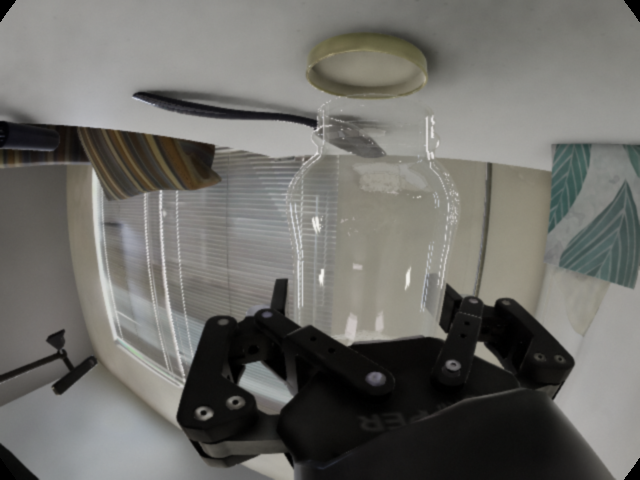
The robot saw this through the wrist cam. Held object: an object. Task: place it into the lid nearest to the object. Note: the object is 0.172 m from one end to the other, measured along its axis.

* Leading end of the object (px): (375, 112)
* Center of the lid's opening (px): (366, 79)
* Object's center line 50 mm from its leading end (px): (374, 209)
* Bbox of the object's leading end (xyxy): [318, 92, 433, 125]
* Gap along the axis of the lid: 21.1 mm
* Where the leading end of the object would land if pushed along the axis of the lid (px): (375, 75)
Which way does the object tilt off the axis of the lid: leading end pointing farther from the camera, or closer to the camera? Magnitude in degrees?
Closer, 1.0 degrees
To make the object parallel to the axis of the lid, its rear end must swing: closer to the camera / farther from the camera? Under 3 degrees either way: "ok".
ok
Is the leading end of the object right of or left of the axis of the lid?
Right
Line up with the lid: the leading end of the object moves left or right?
Left
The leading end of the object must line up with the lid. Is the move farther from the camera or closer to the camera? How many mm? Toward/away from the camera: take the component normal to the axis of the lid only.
Farther, 5.3 mm
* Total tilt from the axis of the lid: 1.2 degrees
